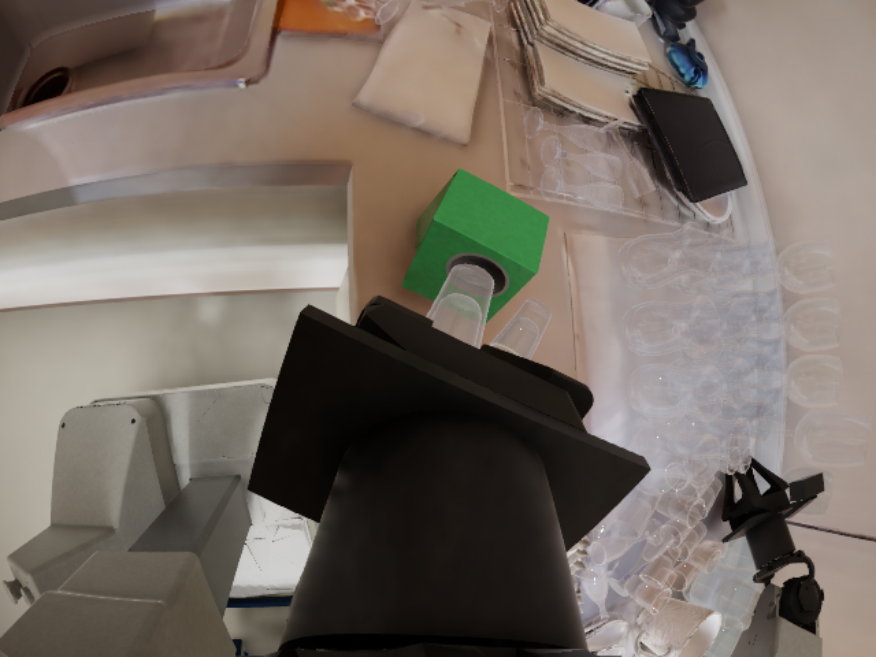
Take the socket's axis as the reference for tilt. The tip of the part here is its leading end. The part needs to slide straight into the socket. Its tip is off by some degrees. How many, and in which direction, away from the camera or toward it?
4 degrees, toward the camera.
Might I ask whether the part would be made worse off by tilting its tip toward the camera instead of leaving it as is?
Yes
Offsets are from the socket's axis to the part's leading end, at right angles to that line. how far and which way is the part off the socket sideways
2 mm left
